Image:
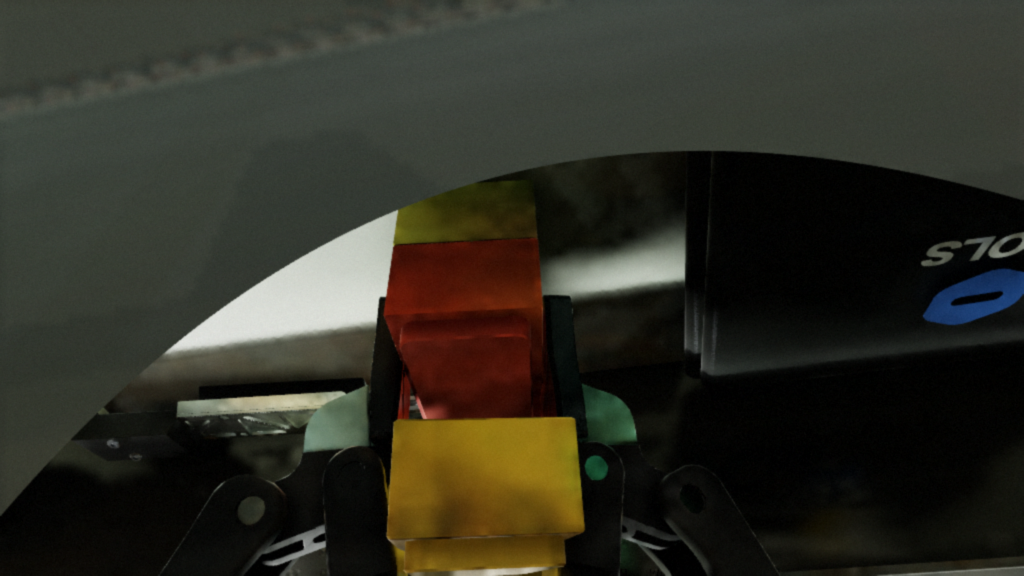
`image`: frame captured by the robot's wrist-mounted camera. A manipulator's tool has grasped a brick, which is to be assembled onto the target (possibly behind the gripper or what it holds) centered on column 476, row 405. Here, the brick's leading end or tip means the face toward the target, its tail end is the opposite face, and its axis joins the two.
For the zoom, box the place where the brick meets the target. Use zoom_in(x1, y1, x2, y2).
zoom_in(250, 196, 630, 576)
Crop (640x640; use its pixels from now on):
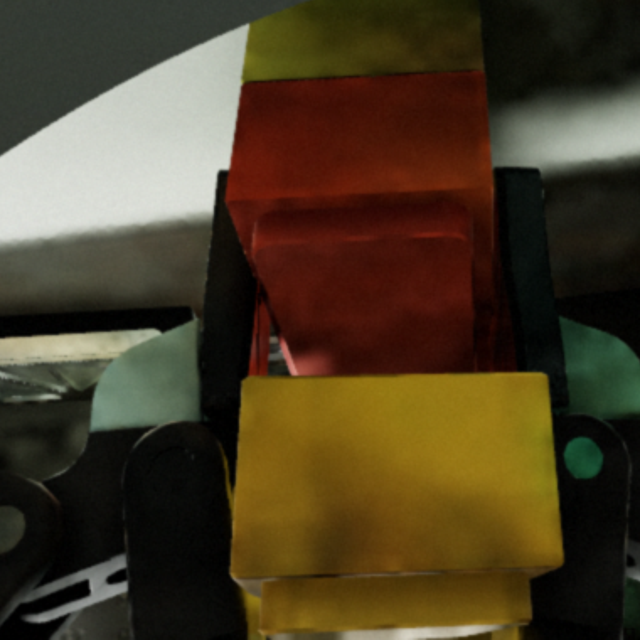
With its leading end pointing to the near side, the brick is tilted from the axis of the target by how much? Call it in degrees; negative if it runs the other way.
10
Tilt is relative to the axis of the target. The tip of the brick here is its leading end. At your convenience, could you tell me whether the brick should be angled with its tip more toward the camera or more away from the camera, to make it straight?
Away
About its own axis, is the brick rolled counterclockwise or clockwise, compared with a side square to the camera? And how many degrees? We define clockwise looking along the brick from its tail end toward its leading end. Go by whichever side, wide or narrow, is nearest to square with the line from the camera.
Clockwise, 3 degrees
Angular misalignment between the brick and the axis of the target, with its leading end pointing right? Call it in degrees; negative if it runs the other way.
-1
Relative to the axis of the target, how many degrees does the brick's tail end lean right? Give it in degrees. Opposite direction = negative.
1
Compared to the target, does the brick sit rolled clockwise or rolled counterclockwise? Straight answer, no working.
Clockwise
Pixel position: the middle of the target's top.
(382, 352)
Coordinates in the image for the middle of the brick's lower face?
(381, 436)
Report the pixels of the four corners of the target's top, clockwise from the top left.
(242, 243), (476, 232), (480, 429), (315, 437)
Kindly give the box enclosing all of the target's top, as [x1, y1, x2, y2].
[242, 232, 480, 437]
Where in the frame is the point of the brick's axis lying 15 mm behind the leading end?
(383, 558)
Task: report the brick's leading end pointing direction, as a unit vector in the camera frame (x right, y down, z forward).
[-0.04, -0.88, 0.47]
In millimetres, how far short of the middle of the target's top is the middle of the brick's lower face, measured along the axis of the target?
12.1 mm
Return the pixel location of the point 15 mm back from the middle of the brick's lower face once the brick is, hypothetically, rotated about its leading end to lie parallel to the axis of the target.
(380, 554)
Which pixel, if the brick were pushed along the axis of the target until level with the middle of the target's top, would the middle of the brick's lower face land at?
(382, 353)
